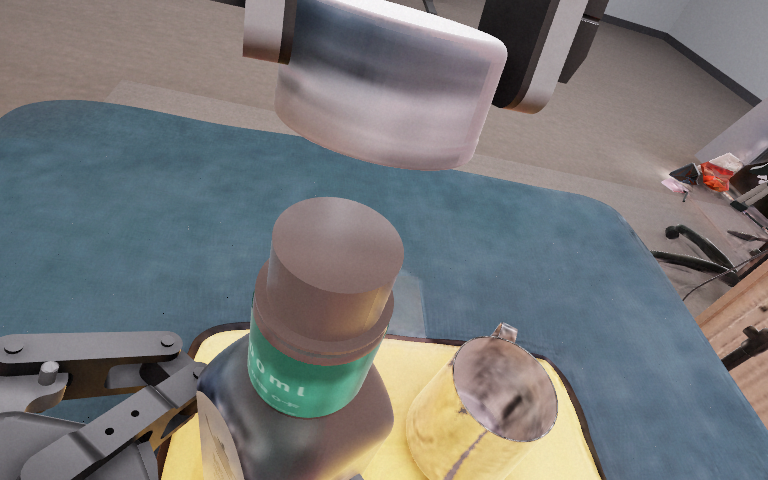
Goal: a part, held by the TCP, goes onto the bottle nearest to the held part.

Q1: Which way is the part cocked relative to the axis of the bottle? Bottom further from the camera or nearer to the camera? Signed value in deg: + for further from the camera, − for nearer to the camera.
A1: -11

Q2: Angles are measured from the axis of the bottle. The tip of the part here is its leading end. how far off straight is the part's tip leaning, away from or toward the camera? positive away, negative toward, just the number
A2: -11°

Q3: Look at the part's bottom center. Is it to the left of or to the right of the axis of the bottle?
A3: right
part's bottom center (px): [375, 126]
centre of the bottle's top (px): [340, 239]
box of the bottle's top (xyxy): [271, 196, 402, 292]
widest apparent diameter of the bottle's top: 135 px
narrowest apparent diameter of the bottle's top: 93 px
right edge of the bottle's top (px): [404, 257]
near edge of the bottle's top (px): [326, 290]
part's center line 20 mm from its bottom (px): [402, 15]
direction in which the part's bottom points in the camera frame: [-0.24, 0.82, 0.51]
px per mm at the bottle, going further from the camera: 2.9
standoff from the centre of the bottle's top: 30 mm
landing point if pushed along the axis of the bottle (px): [345, 234]
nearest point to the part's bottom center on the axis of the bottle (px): [370, 131]
